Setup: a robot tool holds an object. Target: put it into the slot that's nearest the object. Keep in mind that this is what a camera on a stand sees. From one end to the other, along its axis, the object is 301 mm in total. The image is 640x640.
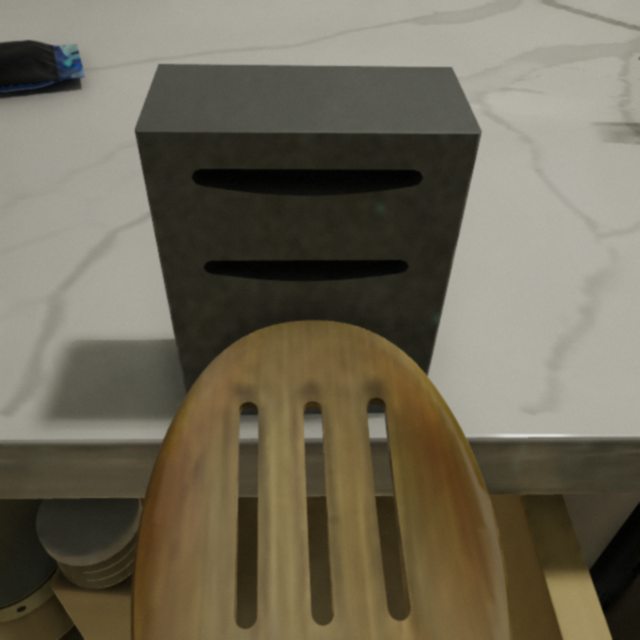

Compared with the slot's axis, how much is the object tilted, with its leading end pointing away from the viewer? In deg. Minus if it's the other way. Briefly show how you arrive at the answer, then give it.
Leading end at [309, 321]
50 mm back along its center line: [321, 569]
If it were straight, that would be at [317, 547]
The difference has a component of 28.1 px away from the viewer
At about 2.84 px/mm, that's 28.1 / 2.84 = 9.9 mm
Its back end leans asin(9.9 / 50) = 11° that way, so its leading end points toward the viewer
So: -11
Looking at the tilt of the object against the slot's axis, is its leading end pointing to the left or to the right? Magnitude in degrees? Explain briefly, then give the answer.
Leading end at [309, 321]
50 mm back along its center line: [321, 569]
If it were straight, that would be at [317, 547]
The difference has a component of 3.4 px to the right
At about 6.25 px/mm, that's 3.4 / 6.25 = 0.5 mm
Its back end leans asin(0.5 / 50) = 1° that way, so its leading end points to the left
So: Left, 1°
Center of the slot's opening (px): [306, 270]
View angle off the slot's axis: 40°
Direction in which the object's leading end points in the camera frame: [-0.05, -0.82, 0.57]
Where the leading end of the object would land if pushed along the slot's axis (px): [307, 272]
